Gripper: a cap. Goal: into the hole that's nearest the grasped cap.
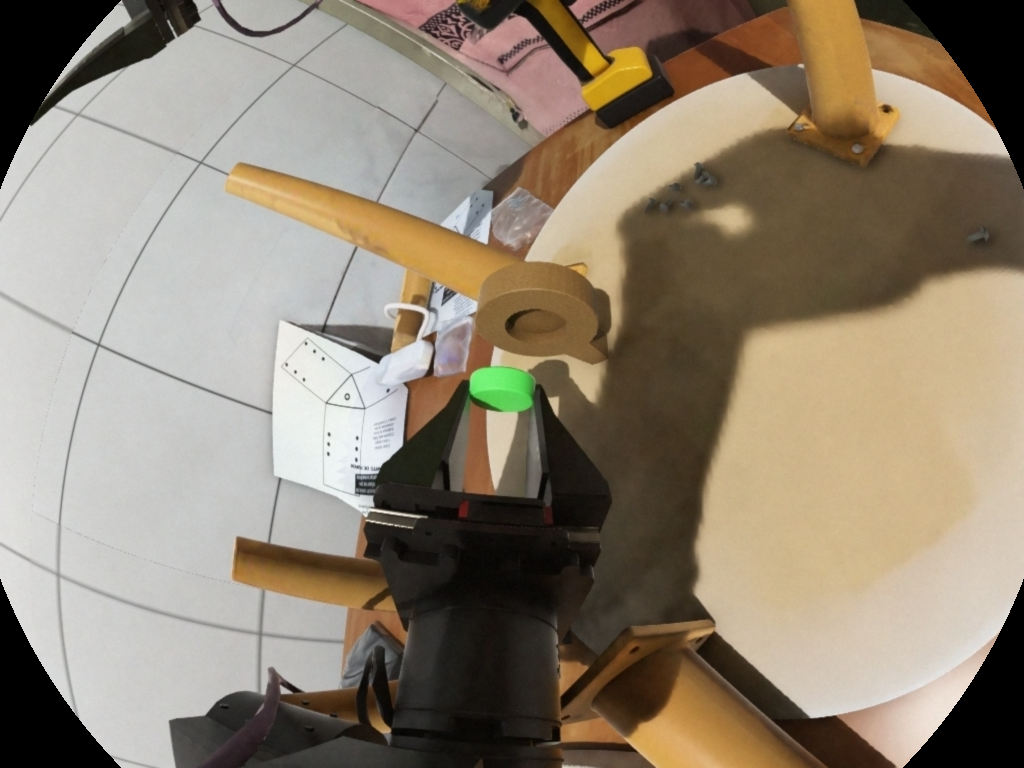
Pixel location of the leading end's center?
[503, 380]
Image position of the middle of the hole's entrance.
[536, 327]
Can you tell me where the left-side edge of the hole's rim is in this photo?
[504, 325]
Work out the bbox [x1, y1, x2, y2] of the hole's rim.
[504, 309, 568, 344]
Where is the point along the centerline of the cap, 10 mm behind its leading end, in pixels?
[501, 398]
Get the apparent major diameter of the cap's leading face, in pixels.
65
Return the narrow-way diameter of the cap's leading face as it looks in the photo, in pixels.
26
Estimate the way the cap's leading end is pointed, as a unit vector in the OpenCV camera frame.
[0.06, -0.92, 0.39]
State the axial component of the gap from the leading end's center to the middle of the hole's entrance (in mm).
31.0
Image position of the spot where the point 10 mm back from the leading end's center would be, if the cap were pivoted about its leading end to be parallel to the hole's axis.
[501, 398]
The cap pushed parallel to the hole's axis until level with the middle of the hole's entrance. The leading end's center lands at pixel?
[507, 329]
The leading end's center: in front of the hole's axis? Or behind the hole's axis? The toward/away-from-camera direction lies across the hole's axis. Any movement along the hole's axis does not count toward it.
Behind
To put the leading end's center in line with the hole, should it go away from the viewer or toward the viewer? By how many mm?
3.3 mm toward
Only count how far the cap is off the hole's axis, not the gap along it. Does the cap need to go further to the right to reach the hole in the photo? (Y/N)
Y
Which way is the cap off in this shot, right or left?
It's off to the left.
